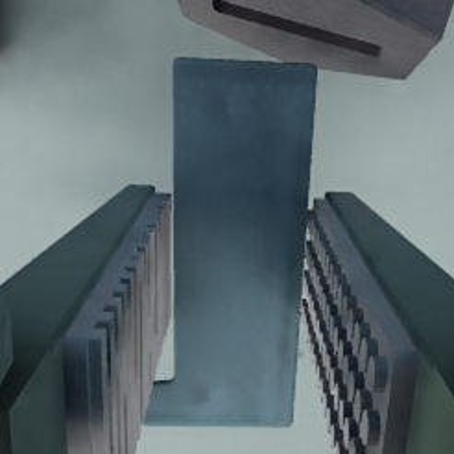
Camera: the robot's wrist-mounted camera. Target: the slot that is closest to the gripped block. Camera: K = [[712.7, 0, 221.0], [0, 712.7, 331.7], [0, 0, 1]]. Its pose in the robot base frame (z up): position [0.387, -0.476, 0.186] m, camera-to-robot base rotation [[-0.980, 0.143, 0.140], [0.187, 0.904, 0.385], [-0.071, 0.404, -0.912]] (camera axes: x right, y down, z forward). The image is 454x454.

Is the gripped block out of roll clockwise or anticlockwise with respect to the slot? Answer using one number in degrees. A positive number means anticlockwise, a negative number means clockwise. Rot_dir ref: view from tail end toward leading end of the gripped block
-9

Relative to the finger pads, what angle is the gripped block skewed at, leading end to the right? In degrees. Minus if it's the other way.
2

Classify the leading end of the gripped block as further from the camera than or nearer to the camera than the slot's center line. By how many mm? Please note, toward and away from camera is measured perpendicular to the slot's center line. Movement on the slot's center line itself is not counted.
0.5 mm nearer

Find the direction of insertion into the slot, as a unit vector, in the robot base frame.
[-0.43, -0.86, -0.29]

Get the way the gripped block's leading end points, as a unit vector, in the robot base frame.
[-0.25, -0.97, -0.06]

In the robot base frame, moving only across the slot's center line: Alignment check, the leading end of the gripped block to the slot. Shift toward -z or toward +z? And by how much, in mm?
0.4 mm -z

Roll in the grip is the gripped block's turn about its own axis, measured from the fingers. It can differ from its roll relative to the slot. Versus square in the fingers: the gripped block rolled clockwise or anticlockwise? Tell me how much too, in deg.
5° clockwise

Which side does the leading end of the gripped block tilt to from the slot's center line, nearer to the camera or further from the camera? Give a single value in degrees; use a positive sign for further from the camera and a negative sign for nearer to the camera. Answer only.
-13

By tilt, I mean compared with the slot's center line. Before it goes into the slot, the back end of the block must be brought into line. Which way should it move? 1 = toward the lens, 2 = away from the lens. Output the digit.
1

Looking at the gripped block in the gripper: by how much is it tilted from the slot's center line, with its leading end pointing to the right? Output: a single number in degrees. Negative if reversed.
-12

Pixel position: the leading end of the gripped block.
(246, 58)

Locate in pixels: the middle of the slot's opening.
(297, 28)

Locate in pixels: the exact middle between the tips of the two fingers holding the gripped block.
(237, 260)

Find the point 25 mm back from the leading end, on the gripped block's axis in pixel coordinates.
(234, 216)

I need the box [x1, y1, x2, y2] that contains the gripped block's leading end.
[173, 53, 319, 64]

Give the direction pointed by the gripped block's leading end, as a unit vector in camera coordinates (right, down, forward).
[0.07, -0.93, -0.36]

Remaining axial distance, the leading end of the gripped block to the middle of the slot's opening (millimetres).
6.6 mm

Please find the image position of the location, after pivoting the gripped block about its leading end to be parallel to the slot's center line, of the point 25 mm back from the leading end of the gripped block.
(202, 214)

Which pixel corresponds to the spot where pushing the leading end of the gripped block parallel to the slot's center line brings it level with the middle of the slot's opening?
(258, 15)
